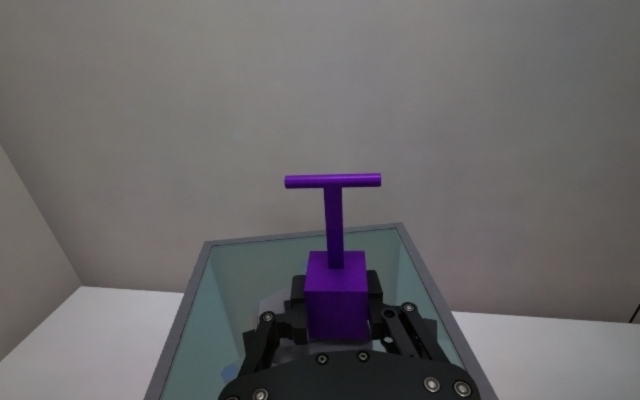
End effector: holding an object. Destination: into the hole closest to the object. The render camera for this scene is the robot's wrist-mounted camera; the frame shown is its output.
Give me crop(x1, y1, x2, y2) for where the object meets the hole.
crop(190, 40, 500, 350)
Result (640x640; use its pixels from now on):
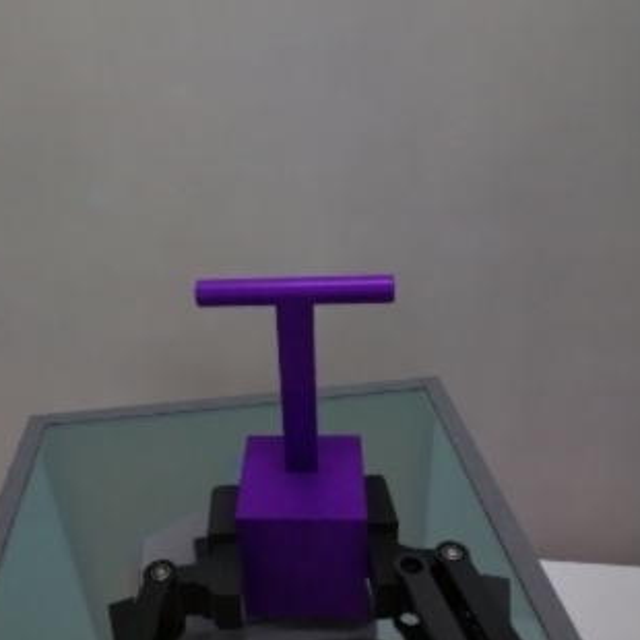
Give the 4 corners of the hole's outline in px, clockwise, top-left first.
[193, 538], [299, 525], [316, 617], [193, 633]
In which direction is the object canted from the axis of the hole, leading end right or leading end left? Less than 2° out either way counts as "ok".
ok
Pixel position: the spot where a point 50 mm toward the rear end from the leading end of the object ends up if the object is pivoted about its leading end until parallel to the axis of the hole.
[298, 422]
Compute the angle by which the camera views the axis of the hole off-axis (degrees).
40°
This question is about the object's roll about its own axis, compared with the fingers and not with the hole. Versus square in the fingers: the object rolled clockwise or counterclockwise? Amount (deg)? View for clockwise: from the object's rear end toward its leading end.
clockwise, 6°
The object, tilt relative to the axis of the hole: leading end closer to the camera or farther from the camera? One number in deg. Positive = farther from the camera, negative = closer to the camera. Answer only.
-1
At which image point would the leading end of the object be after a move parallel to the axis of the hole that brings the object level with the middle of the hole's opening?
[307, 581]
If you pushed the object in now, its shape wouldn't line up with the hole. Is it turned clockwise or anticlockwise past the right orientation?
It's turned clockwise past it.
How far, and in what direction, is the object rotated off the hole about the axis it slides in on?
10 degrees clockwise
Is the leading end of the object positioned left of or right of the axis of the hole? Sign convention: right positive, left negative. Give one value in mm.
15
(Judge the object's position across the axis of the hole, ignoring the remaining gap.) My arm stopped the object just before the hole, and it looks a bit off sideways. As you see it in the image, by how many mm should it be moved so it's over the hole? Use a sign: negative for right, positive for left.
+15 mm
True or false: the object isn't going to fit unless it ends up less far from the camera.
False
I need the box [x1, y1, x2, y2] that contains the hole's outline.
[193, 525, 316, 633]
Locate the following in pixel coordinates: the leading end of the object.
[306, 569]
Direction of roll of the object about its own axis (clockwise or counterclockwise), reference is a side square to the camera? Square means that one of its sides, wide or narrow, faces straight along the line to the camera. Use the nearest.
clockwise
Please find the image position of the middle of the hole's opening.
[250, 575]
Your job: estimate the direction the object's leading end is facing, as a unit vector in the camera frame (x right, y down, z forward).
[0.06, 0.87, 0.49]
